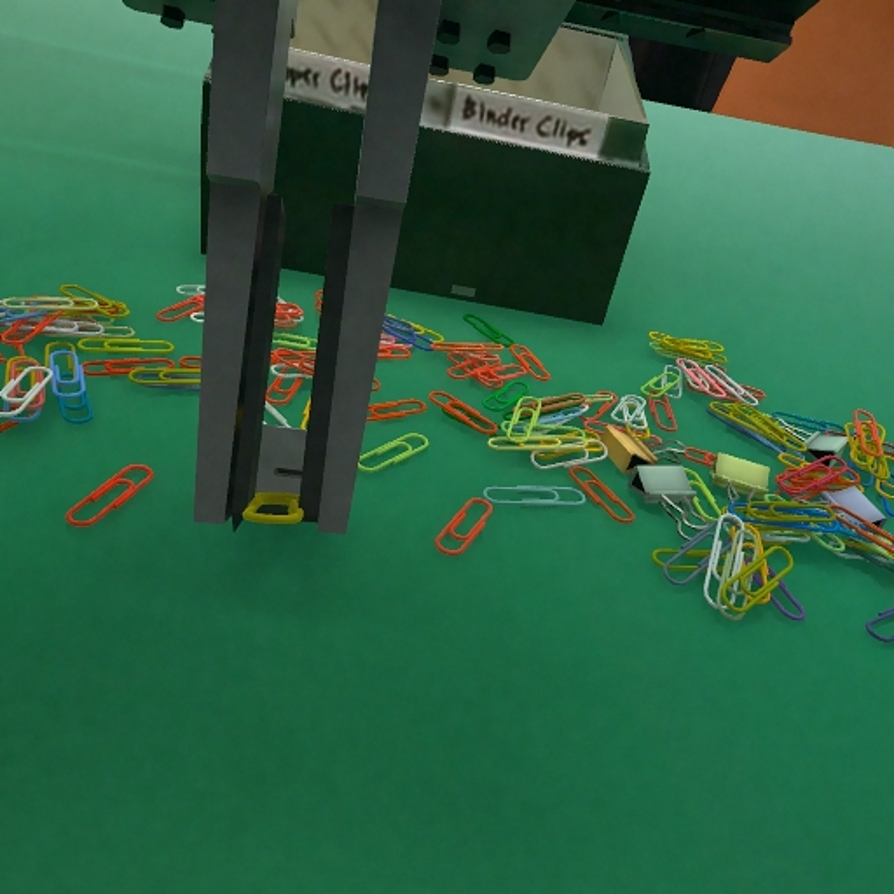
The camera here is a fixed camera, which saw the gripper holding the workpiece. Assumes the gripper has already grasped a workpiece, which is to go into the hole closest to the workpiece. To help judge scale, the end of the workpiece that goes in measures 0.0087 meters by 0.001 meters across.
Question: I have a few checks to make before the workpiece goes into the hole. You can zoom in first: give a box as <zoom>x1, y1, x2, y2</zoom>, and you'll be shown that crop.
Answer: <zoom>180, 410, 360, 590</zoom>
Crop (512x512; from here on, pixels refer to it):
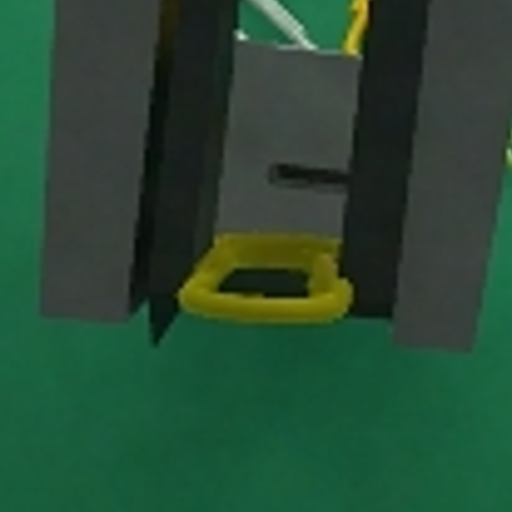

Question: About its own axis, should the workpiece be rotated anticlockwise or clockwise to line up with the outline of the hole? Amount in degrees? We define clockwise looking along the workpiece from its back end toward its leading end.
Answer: 3° clockwise

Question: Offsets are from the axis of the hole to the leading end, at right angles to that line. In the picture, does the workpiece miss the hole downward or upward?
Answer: It misses downward in the picture.

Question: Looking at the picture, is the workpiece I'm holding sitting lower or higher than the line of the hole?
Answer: lower

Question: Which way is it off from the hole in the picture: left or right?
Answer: Left

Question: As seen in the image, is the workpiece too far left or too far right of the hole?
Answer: Too far left

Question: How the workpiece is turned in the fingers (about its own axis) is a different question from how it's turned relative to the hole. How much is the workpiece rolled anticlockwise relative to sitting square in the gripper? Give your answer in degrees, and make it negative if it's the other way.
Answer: 2
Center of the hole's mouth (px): (329, 181)
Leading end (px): (290, 242)
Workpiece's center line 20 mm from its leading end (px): (266, 279)
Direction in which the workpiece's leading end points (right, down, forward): [-0.14, -0.03, 0.99]

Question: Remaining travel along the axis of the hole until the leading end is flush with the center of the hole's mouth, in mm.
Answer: Can't tell exactly when looking along the axis: about 33 to 51 mm. A look from the side would help.
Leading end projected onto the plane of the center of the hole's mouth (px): (318, 206)
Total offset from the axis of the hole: 2.0 mm
